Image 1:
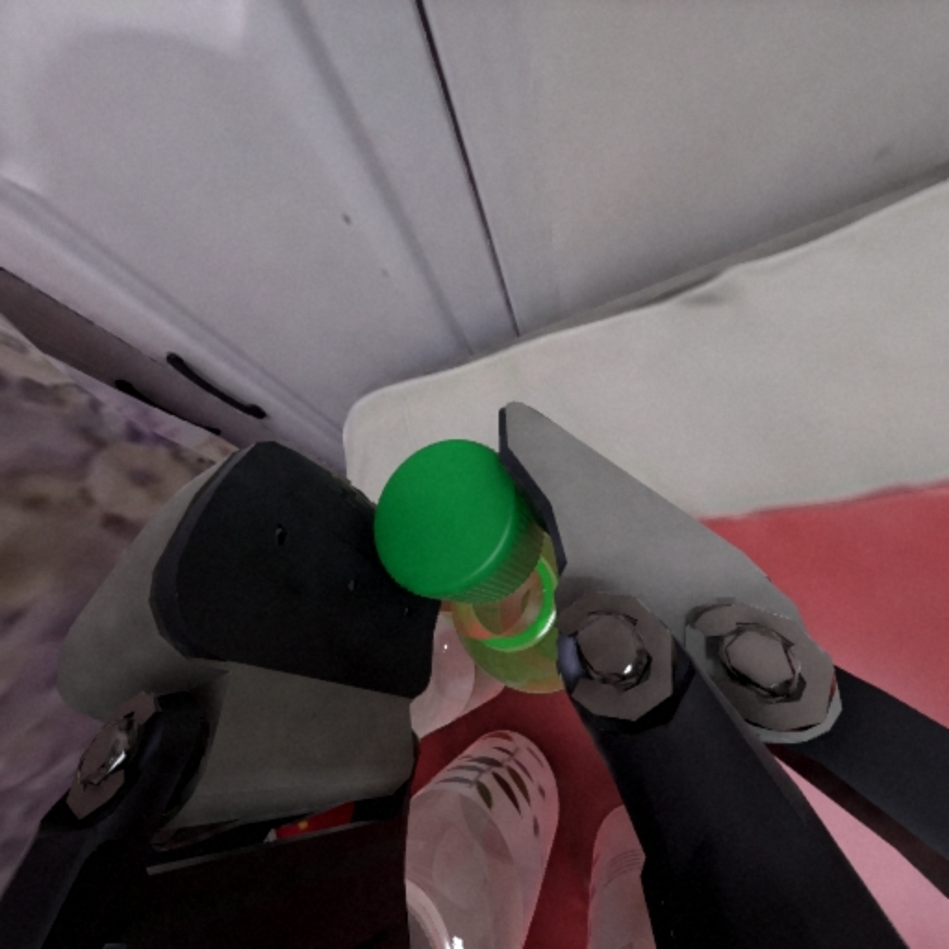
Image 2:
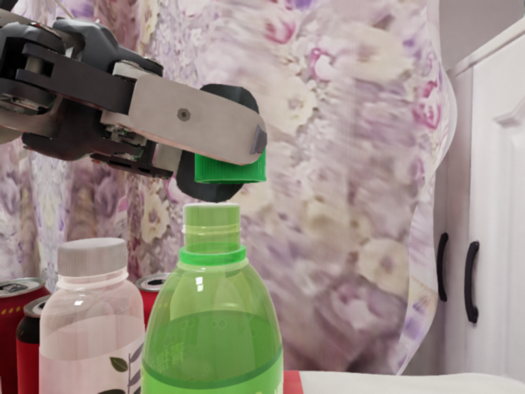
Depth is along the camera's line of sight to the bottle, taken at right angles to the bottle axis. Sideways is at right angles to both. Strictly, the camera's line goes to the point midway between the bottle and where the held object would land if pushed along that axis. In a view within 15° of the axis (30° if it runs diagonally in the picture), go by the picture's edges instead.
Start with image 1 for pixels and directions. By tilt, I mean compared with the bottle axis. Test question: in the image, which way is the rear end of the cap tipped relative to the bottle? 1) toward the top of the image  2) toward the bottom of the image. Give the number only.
2

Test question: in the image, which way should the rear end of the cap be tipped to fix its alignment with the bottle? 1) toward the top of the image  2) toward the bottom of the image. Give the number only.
1

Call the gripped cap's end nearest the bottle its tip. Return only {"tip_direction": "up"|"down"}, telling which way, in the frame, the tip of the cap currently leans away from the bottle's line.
{"tip_direction": "up"}

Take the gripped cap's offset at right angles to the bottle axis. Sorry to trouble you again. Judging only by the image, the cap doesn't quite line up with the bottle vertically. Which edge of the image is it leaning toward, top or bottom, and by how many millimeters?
Top, 10.1 mm

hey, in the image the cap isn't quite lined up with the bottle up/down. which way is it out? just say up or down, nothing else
up

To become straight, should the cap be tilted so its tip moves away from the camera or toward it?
It should be tilted so its tip moves away from the camera.

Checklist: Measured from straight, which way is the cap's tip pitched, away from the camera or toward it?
The tip is pitched 2° toward the camera.
